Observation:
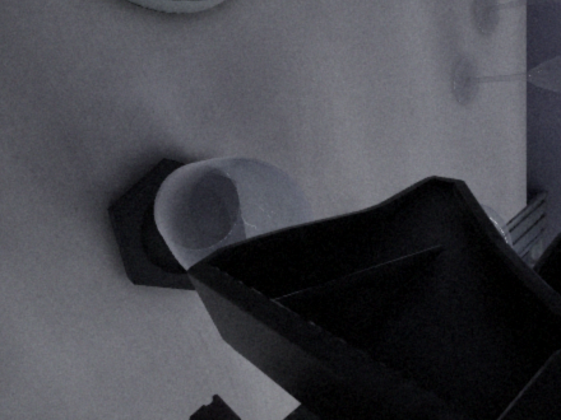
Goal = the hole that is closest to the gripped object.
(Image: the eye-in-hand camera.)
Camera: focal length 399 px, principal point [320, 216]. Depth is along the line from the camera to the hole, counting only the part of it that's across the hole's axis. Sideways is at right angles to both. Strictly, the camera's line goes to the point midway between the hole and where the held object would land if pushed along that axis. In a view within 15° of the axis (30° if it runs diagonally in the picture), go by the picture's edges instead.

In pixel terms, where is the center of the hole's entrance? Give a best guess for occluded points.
[188, 229]
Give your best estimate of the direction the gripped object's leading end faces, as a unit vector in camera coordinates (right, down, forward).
[-0.64, -0.19, 0.74]
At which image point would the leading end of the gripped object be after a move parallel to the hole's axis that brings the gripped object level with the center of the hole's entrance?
[190, 203]
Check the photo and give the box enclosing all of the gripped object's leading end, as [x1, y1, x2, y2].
[153, 162, 241, 251]
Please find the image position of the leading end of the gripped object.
[200, 207]
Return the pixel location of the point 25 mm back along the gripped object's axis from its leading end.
[216, 214]
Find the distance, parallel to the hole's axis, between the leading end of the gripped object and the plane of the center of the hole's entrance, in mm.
16.4 mm
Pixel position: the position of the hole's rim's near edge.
[145, 210]
